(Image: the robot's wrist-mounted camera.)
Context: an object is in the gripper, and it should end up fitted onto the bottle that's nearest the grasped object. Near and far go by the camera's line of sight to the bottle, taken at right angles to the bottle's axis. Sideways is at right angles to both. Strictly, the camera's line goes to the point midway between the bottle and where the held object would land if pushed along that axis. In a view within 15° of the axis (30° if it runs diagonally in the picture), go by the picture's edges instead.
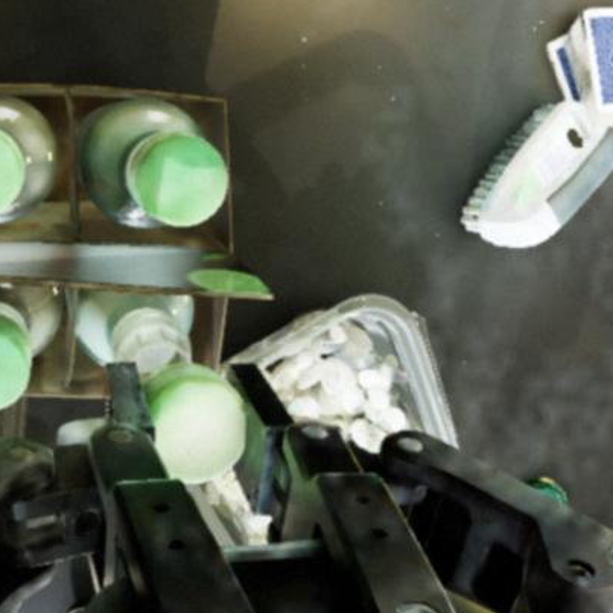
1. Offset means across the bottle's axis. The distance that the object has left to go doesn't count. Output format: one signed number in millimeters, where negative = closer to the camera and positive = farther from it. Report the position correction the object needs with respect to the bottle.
3
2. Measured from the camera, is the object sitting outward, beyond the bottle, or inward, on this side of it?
Inward
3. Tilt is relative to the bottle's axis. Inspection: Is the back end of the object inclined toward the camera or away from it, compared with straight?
The back end is inclined 9.9° toward the camera.
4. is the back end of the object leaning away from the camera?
no
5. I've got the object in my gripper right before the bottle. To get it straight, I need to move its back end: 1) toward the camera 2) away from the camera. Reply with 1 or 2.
2
